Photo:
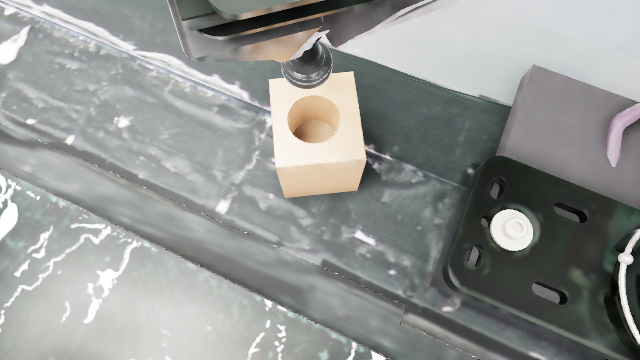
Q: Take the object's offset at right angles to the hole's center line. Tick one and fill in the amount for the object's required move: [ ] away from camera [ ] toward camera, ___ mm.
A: Toward camera, 7.7 mm

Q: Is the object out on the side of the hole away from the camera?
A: Yes

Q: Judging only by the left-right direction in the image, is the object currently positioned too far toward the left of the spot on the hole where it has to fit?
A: Yes

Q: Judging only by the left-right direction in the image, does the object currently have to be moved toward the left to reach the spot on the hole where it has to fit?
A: No

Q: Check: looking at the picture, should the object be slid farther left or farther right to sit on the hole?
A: Farther right
